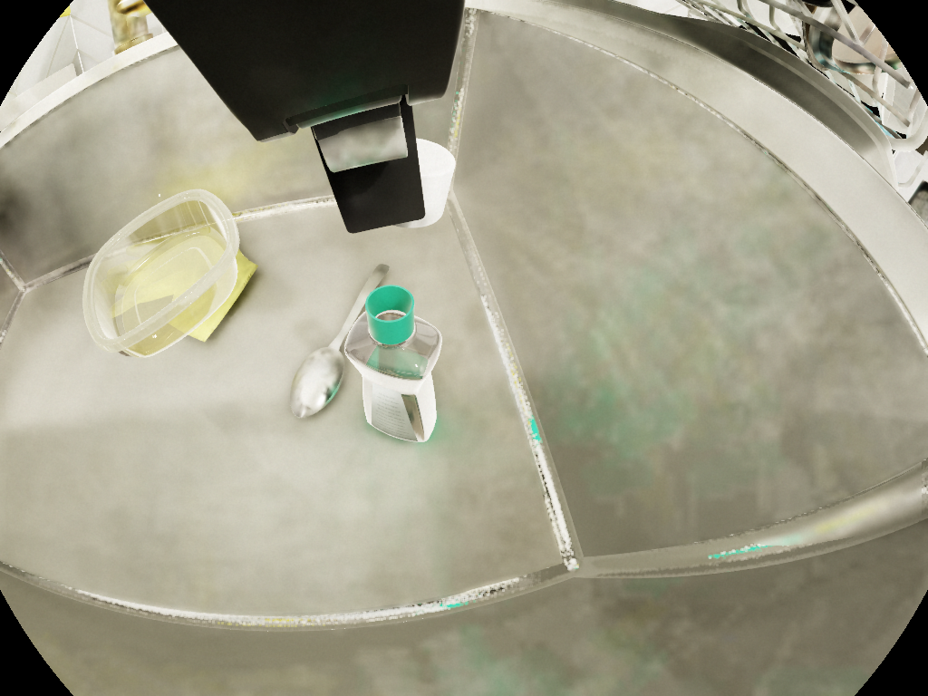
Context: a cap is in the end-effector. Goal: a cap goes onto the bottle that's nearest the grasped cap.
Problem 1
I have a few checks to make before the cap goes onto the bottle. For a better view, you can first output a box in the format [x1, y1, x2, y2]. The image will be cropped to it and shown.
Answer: [300, 170, 500, 370]
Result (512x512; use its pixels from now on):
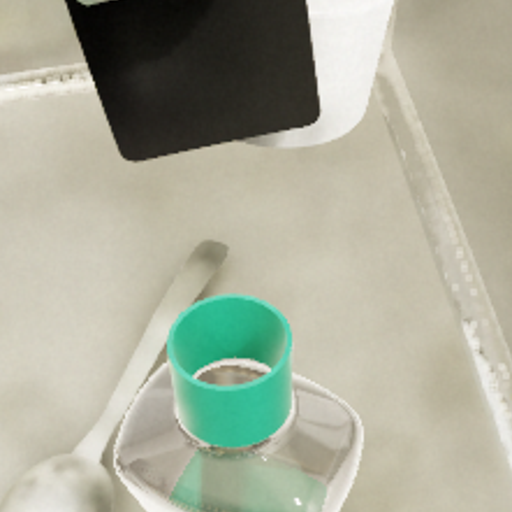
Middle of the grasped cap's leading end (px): [271, 88]
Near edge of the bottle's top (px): [231, 390]
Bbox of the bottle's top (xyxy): [167, 294, 291, 389]
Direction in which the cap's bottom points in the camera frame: [-0.24, 0.53, 0.82]
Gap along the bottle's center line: 48 mm
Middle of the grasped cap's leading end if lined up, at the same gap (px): [213, 81]
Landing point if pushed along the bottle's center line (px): [273, 347]
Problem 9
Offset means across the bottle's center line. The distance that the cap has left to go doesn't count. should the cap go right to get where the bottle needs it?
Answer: no
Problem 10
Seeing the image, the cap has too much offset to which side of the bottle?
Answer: The right
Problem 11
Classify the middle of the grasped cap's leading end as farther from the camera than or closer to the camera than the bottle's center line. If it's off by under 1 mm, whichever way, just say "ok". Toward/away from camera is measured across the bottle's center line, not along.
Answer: Closer
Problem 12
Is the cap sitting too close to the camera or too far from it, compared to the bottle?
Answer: Too close
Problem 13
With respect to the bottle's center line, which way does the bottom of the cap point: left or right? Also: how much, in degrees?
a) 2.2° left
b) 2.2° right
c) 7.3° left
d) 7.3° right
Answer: c
